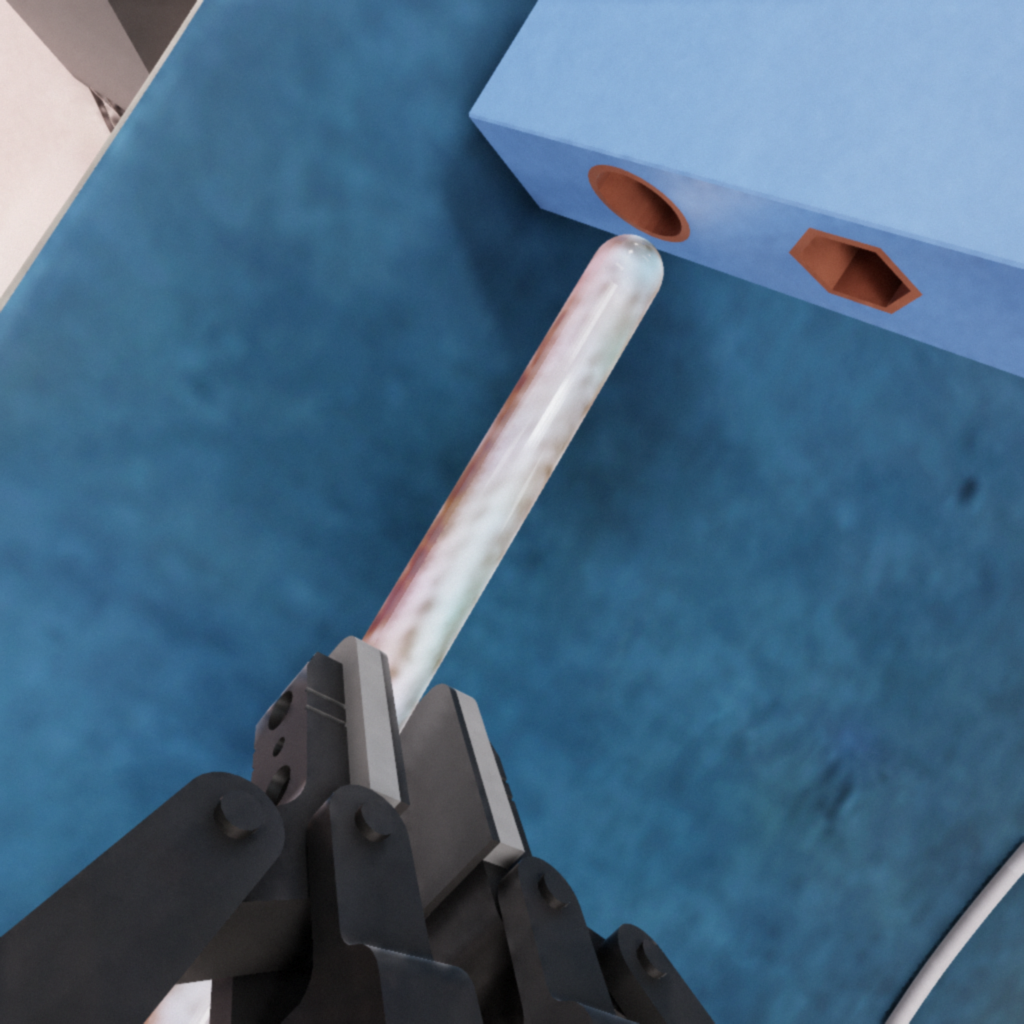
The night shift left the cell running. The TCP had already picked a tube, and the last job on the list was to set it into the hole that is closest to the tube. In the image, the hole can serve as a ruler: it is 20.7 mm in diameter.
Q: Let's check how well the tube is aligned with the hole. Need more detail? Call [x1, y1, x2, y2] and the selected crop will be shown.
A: [490, 150, 880, 540]
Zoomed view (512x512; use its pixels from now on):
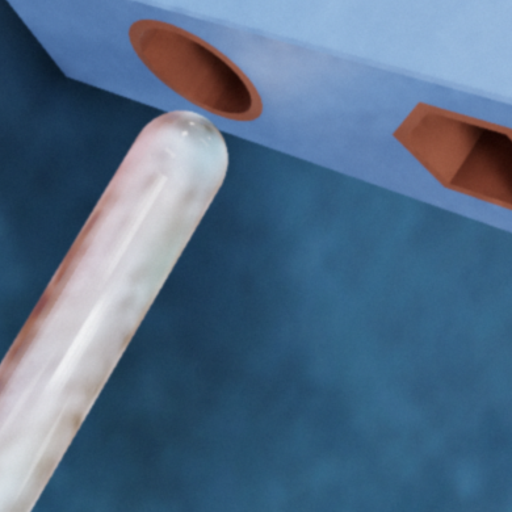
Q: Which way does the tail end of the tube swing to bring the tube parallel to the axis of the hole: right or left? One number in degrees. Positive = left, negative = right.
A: 1
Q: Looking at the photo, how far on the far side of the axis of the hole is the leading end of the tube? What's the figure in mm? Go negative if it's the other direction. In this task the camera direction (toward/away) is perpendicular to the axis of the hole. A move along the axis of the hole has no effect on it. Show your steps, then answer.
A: Leading end at (201, 123), hole at (194, 72)
Gap along the axis ≈ 6.1 mm
Pushed straight in, it lands at (222, 90)
Its miss has a component of 0.7 px closer to the camera
Scale that way ≈ 2.38 px/mm
Offset = 0.7 / 2.38 = 0.3 mm
=> -0.3
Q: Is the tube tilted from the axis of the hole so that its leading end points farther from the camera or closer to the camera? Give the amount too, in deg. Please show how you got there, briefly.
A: If it were straight, the tube would be seen about 72° from end-on
It's seen about 60° from end-on
Its tail end leans 72 - 60 = 12° closer to the camera, so its leading end points farther from the camera
=> Farther, 12°
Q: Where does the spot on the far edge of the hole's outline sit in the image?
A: (183, 92)
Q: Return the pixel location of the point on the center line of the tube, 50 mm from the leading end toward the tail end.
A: (44, 388)
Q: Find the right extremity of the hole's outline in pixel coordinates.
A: (249, 109)
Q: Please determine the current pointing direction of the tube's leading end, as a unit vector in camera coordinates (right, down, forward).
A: [0.50, -0.85, 0.14]
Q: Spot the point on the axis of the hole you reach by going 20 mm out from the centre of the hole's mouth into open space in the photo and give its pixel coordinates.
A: (126, 180)
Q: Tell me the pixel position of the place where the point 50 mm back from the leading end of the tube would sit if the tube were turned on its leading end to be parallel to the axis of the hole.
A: (31, 390)
